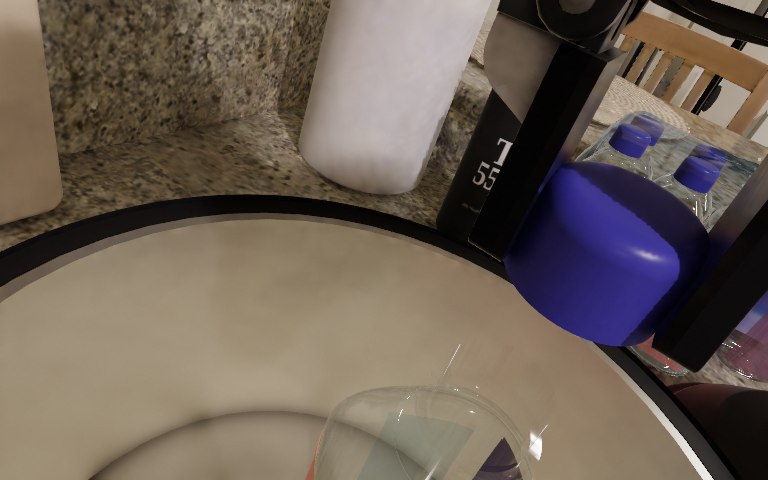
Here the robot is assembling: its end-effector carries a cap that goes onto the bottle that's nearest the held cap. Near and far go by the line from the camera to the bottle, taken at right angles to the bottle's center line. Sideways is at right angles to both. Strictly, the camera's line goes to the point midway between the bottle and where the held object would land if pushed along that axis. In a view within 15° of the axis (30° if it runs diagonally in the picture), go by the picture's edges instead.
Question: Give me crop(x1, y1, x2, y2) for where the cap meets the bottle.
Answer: crop(368, 80, 768, 480)
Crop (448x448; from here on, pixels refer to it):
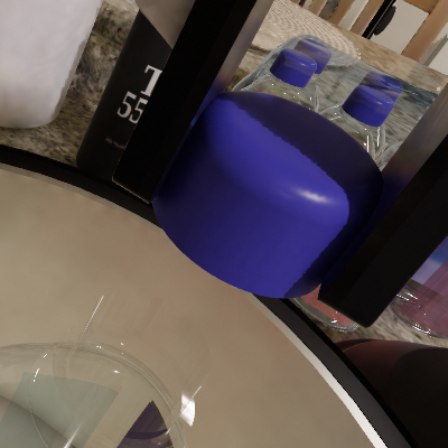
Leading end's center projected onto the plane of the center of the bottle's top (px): (161, 338)

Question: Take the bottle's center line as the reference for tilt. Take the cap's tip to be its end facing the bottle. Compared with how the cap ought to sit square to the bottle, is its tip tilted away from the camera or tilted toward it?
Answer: Away from the camera

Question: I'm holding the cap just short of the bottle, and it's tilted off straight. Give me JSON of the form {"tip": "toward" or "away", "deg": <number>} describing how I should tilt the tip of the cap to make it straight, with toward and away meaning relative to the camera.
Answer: {"tip": "toward", "deg": 5}
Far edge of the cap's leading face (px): (260, 190)
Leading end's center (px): (236, 227)
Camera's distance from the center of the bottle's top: 12.7 cm
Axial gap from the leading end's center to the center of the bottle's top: 30.3 mm
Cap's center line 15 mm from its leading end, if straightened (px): (282, 157)
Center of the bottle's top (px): (151, 337)
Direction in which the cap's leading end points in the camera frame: [-0.26, 0.75, 0.61]

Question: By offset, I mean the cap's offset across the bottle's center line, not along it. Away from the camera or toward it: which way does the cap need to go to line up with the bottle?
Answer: toward

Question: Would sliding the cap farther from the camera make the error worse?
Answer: Yes
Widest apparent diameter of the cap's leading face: 192 px
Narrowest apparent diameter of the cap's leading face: 99 px
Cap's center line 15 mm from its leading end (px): (281, 160)
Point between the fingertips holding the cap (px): (239, 227)
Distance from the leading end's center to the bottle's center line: 2.3 mm
